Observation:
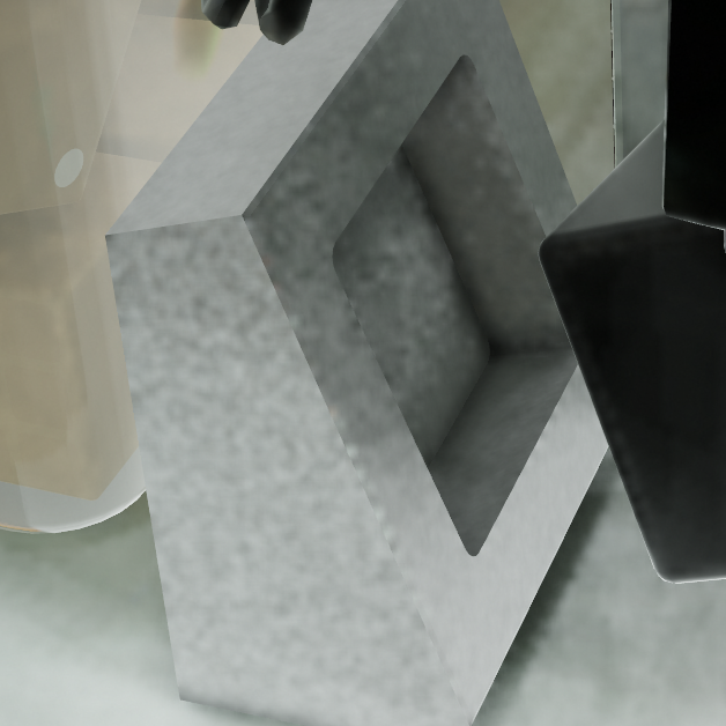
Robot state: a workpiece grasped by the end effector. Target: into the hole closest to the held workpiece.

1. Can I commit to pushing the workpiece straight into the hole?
Not yet. Swing the workpiece's back end 2° toward the bottom of the picture and 3° further from the camera, pivoting on its leading end. Turn it 10° anticlockwise, as seen from its back end. Move the workpiece 11.5 mm toward the top of the picture and 9.1 mm nearer to the camera. Then slide it straight in.
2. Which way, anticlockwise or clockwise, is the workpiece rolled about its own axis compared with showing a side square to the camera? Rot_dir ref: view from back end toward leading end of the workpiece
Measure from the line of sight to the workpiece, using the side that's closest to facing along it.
Anticlockwise
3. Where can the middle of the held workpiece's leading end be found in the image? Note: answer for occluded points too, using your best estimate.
[663, 338]
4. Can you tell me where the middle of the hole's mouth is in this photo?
[469, 301]
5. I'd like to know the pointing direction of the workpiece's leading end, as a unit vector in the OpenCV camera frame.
[-0.84, 0.13, 0.53]
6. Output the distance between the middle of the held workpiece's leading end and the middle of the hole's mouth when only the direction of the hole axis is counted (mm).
35.7 mm
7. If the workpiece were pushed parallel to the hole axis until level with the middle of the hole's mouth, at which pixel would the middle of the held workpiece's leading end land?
[497, 357]
